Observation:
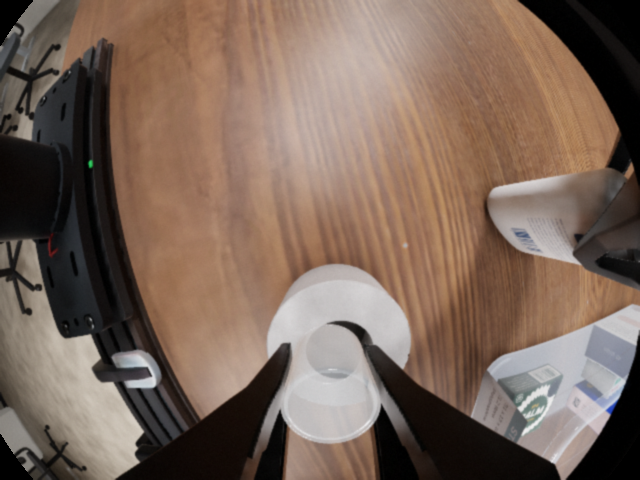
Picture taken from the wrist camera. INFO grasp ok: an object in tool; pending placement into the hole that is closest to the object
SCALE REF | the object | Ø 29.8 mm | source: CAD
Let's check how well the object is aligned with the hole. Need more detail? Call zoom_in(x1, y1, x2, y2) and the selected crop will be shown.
zoom_in(210, 290, 400, 480)
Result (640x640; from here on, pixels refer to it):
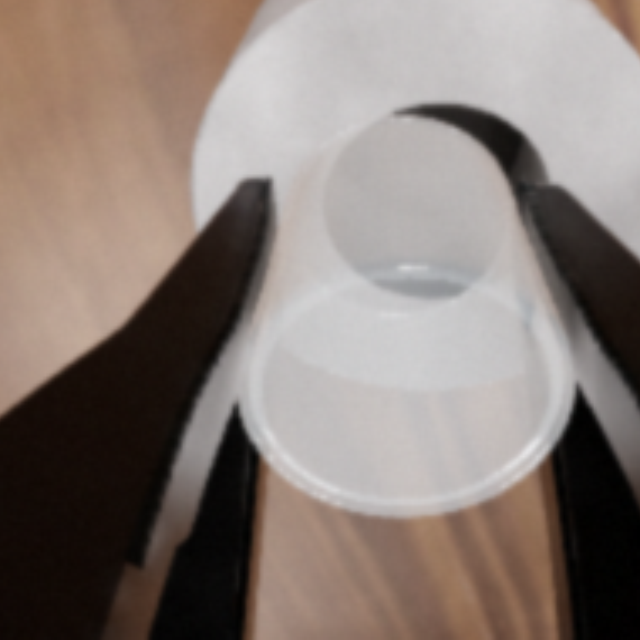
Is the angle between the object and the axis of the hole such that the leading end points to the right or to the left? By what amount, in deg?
0 degrees
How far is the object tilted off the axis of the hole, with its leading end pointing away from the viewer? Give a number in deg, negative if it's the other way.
6
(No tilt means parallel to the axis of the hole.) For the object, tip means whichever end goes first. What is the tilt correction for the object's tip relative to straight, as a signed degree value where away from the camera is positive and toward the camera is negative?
-6°
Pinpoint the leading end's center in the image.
[399, 220]
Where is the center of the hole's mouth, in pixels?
[437, 207]
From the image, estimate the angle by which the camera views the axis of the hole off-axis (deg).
29
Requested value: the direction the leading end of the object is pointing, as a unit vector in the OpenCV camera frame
[0.02, 0.03, 1.00]
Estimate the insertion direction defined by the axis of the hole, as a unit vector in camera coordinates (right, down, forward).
[0.02, -0.07, 1.00]
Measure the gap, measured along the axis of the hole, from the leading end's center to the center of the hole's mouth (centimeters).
0.4
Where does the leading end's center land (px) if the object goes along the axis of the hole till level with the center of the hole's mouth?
[399, 207]
